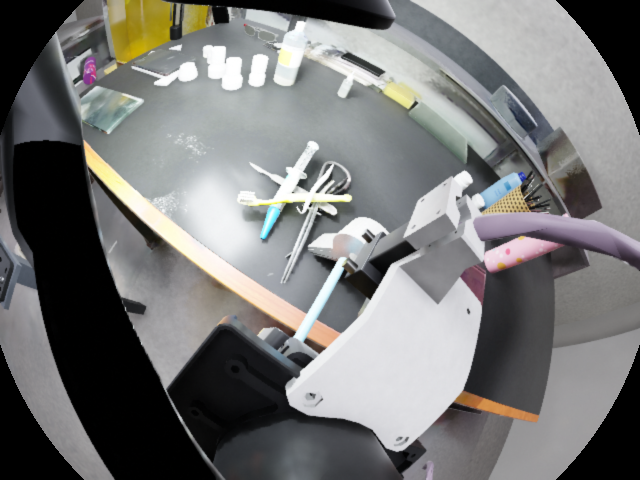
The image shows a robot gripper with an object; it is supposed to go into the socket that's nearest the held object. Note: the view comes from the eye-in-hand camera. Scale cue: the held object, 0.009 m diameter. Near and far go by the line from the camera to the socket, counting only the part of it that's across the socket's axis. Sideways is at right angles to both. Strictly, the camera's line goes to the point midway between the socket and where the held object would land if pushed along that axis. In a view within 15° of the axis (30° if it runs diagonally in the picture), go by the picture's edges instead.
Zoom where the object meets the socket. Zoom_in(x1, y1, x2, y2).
zoom_in(300, 210, 400, 310)
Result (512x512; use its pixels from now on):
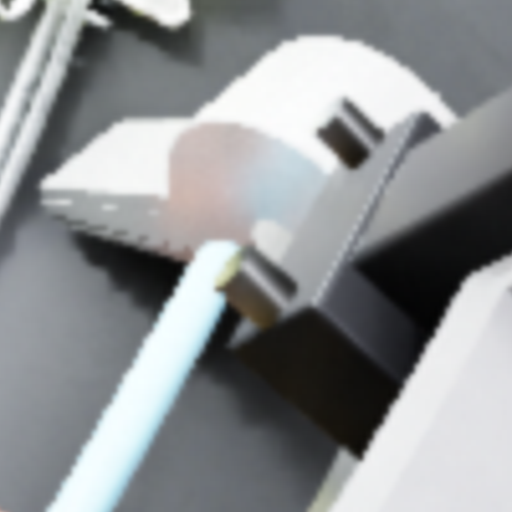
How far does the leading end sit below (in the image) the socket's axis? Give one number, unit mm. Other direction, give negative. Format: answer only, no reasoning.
-6.7
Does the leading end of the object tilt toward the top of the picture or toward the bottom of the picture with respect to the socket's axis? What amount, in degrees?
14° up
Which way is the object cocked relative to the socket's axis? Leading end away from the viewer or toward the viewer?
away
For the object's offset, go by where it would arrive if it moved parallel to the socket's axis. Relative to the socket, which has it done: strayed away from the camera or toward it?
away
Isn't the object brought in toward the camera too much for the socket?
No
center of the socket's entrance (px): (280, 249)
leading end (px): (224, 253)
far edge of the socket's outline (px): (267, 261)
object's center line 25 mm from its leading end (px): (175, 343)
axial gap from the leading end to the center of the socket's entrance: 7.3 mm
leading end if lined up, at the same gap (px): (256, 272)
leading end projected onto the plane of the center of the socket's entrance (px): (248, 231)
